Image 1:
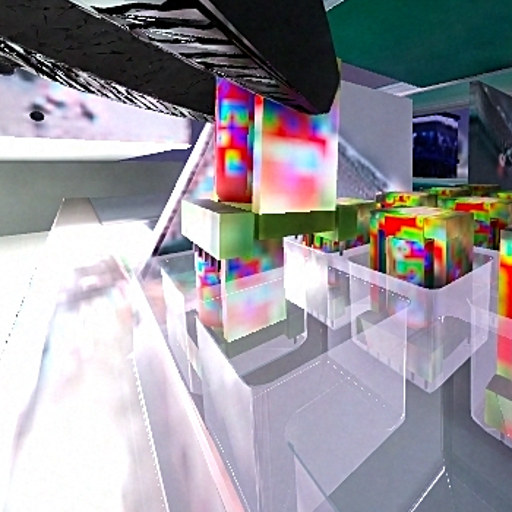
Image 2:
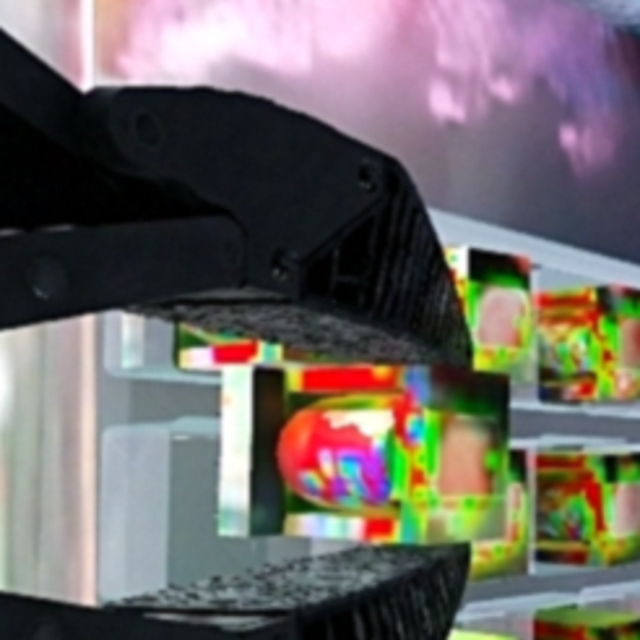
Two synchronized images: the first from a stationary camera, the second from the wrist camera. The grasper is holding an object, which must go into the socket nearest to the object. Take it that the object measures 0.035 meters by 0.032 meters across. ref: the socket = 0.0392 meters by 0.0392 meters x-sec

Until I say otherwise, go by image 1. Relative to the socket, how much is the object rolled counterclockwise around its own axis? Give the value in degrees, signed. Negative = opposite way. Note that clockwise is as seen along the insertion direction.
0

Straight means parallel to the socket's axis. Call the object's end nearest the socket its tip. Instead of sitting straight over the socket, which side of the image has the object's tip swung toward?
Left

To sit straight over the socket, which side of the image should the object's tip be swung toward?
Right

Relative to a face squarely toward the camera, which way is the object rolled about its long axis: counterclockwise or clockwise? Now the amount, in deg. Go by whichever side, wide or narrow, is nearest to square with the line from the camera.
25 degrees counterclockwise

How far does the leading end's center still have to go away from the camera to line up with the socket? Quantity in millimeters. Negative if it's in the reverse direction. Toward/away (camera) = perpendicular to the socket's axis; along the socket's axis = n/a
-11.2
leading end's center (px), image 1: [269, 253]
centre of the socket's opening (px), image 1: [302, 302]
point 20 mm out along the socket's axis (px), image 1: [299, 224]
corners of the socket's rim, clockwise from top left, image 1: [188, 304], [324, 264], [416, 301], [251, 392]
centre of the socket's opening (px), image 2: [268, 514]
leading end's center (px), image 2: [288, 452]
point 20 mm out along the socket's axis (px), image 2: [323, 517]
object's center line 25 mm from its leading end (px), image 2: [370, 453]
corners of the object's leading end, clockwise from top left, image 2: [217, 384], [353, 395], [350, 511], [213, 517]
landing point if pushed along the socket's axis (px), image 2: [260, 452]
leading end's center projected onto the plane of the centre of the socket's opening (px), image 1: [271, 289]

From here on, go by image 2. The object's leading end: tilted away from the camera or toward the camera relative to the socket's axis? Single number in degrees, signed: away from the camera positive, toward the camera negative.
-4

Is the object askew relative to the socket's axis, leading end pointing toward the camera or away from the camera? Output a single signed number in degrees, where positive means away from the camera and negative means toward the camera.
-4
